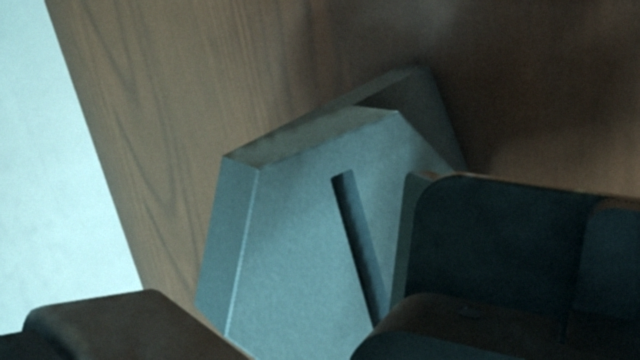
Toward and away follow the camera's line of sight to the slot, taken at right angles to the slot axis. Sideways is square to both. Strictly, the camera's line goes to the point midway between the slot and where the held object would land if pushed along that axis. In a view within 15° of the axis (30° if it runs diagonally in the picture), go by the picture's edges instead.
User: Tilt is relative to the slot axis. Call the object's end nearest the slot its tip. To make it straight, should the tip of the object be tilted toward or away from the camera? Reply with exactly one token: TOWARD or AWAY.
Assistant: TOWARD

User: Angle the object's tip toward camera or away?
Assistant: toward

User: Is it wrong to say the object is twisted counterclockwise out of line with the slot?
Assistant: Yes

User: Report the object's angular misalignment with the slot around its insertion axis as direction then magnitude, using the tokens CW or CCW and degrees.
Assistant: CW 22

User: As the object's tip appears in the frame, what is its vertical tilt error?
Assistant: Tip tilted up

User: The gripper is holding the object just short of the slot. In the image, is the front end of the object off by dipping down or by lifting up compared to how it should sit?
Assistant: up

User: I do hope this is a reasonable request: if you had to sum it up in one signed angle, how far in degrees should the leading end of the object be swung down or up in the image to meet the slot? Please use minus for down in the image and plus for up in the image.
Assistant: -6°

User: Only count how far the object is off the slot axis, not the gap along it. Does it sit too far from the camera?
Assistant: No.

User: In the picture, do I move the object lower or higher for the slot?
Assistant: Move it lower in the picture.

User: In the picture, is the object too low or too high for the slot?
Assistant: It's too high in the picture.
